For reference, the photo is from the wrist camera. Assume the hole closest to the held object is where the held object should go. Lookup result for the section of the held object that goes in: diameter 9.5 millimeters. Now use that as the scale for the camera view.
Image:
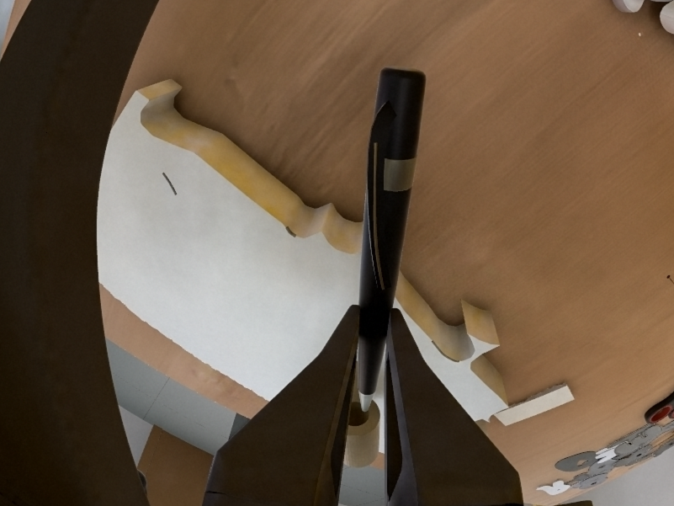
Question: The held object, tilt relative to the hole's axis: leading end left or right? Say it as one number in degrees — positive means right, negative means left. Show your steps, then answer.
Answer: Leading end at (364, 410)
50 mm back along its center line: (371, 344)
If it were straight, that would be at (363, 342)
The difference has a component of 7.8 px right
At about 2.62 px/mm, that's 7.8 / 2.62 = 3.0 mm
Its tail end leans asin(3.0 / 50) = 3° that way, so its leading end points left
Final answer: -3
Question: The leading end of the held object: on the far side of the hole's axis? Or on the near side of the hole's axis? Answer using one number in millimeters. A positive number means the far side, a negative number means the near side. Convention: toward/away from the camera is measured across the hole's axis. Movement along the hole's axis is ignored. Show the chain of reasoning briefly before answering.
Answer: Leading end at (364, 410), hole at (354, 413)
Gap along the axis ≈ 0.4 mm
Pushed straight in, it lands at (364, 410)
Its miss has a component of 3.0 px to the far side
Scale that way ≈ 1.74 px/mm
Offset = 3.0 / 1.74 = 1.7 mm
Final answer: 1.7
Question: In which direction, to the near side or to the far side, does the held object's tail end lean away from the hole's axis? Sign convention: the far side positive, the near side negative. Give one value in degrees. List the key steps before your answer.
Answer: If it were straight, the held object would be seen about 31° from end-on
It's seen about 30° from end-on
Its tail end leans 31 - 30 = 1° to the near side, so its leading end points to the far side
Final answer: -1
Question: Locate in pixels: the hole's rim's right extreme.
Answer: (369, 413)
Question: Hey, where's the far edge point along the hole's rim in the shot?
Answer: (354, 401)
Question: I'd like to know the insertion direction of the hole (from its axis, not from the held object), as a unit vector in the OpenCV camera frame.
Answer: [-0.05, 0.81, 0.59]
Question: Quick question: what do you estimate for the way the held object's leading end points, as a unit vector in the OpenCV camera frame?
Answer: [-0.11, 0.79, 0.60]
